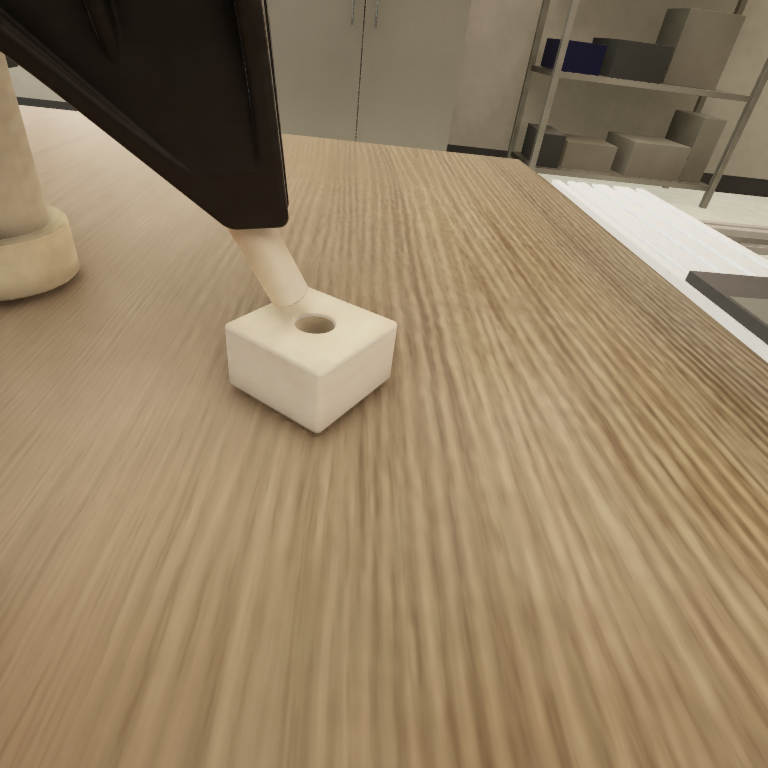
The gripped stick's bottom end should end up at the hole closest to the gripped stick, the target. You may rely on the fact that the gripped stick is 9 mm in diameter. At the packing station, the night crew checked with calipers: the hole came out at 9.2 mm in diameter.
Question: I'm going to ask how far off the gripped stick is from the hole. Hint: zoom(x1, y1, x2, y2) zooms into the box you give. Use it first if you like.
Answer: zoom(200, 180, 360, 340)
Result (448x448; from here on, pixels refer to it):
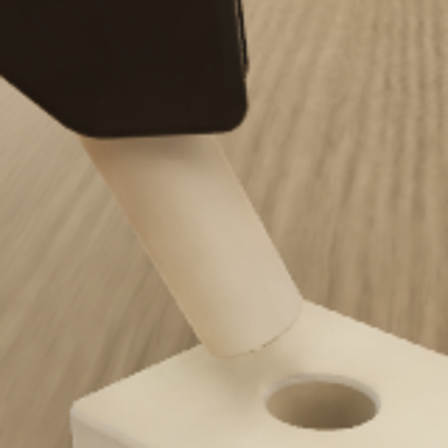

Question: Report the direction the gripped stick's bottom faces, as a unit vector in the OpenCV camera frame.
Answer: [0.37, 0.73, 0.58]

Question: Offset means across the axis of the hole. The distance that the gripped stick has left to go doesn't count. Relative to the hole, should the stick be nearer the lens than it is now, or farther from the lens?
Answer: Nearer

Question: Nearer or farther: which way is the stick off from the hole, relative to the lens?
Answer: Farther

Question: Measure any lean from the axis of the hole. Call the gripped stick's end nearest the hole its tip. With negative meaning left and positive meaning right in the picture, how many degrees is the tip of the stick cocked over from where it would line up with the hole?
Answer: 27.9°

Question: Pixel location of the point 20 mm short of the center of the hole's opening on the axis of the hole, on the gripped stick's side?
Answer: (329, 165)

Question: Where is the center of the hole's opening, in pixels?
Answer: (322, 397)

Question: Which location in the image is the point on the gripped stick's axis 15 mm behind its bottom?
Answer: (163, 165)

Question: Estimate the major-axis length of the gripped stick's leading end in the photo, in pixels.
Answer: 109 px

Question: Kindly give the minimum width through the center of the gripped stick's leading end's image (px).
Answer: 42 px

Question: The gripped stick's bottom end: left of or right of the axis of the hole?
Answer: Left

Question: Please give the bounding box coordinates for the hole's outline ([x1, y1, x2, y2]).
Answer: [264, 370, 378, 426]

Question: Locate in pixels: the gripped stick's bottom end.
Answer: (256, 328)

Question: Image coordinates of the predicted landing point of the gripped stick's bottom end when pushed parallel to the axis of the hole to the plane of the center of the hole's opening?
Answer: (256, 381)

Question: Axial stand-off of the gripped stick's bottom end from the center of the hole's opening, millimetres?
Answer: 4.9 mm

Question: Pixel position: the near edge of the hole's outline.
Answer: (322, 426)

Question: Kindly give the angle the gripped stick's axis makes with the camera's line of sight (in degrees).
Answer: 68.1°
